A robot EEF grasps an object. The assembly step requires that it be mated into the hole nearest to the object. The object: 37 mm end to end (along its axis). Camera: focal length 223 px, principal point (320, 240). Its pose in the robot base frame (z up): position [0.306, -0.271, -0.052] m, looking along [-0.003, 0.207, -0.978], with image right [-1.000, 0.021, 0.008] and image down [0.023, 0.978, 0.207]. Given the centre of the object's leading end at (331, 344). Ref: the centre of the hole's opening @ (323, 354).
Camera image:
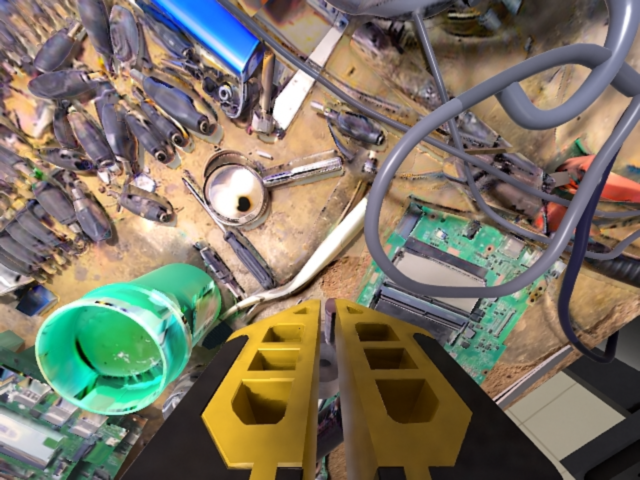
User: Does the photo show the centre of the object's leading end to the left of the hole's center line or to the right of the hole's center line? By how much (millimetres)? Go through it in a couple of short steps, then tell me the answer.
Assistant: Leading end at (331, 344), hole at (323, 354)
Gap along the axis ≈ 6.8 mm
Pushed straight in, it lands at (330, 350)
Its miss has a component of 6.4 px to the right
Scale that way ≈ 1.92 px/mm
Offset = 6.4 / 1.92 = 3.3 mm
Answer: Right, 3.3 mm

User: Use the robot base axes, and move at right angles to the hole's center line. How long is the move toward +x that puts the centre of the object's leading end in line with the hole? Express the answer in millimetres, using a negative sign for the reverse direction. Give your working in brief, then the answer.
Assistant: Move to the right ≈ -3.4 mm, along [-0.99, 0.09, 0.10]
Move away from the viewer ≈ -2.6 mm, along [-0.13, -0.49, -0.86]
x: -3.4 × -0.99 + -2.6 × -0.13 = 3.7 mm
Answer: 3.7

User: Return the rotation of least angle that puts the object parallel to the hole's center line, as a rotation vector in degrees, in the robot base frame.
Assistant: [0, -1, -1]

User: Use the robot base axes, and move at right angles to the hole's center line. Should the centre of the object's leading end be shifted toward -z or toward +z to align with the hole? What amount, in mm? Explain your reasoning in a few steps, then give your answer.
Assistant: Move to the right ≈ -3.4 mm, along [-0.99, 0.09, 0.10]
Move away from the viewer ≈ -2.6 mm, along [-0.13, -0.49, -0.86]
z: -3.4 × 0.1 + -2.6 × -0.86 = 1.9 mm
Answer: +z, 1.9 mm

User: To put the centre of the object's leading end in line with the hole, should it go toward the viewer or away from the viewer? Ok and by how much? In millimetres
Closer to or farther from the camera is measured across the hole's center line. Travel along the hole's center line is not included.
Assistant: Toward, 2.6 mm

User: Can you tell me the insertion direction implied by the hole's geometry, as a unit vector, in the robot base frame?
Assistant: [0.03, 0.87, -0.50]
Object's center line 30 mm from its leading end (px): (333, 313)
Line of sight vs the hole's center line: 21 degrees
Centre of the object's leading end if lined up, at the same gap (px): (324, 349)
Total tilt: 1 degree
